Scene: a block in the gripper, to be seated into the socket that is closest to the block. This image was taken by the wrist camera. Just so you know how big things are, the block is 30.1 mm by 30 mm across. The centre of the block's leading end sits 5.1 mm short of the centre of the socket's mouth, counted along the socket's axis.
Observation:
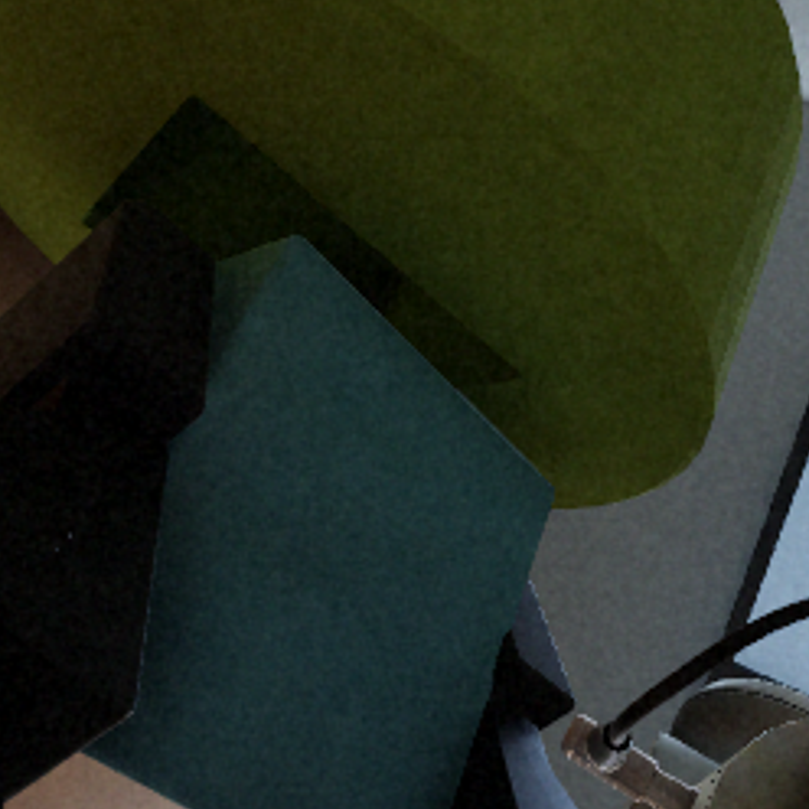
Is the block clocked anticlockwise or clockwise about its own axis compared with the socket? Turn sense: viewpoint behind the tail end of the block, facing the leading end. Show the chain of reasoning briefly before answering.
Across its leading end, its midline runs from x=179, y=272 to x=423, y=488
Matched to the socket, that would run from x=165, y=279 to x=440, y=487
So it's rolled about 9° clockwise
Answer: clockwise
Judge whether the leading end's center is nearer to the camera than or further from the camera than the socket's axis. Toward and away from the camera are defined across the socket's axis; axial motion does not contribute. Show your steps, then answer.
Leading end at x=312, y=390, socket at x=276, y=290
Gap along the axis ≈ 5.1 mm
Pushed straight in, it lands at x=341, y=340
Its miss has a component of 9.4 px further from the camera
Scale that way ≈ 4.75 px/mm
Offset = 9.4 / 4.75 = 2.0 mm
Answer: further
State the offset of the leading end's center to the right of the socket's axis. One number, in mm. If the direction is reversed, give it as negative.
6.8
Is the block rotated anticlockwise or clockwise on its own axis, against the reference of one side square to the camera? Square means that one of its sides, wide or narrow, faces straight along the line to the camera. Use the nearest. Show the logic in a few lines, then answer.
Across its leading end, its midline runs from x=179, y=272 to x=423, y=488
Square to the camera, that would run from x=151, y=304 to x=472, y=475
So it's rolled about 30° clockwise
Answer: clockwise
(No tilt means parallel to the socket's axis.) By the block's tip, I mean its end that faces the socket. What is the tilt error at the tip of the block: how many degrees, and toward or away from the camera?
5° away from the camera
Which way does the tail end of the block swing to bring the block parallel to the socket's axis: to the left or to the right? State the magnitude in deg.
2 degrees left
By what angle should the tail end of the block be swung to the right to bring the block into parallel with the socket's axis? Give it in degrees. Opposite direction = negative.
-2
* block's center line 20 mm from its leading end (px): x=190, y=619
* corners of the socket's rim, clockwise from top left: x=192, y=92, x=526, y=377, x=327, y=410, x=79, y=220
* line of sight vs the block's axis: 65 degrees
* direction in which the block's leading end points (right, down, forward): [0.40, -0.76, 0.52]
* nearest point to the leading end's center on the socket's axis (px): x=244, y=339
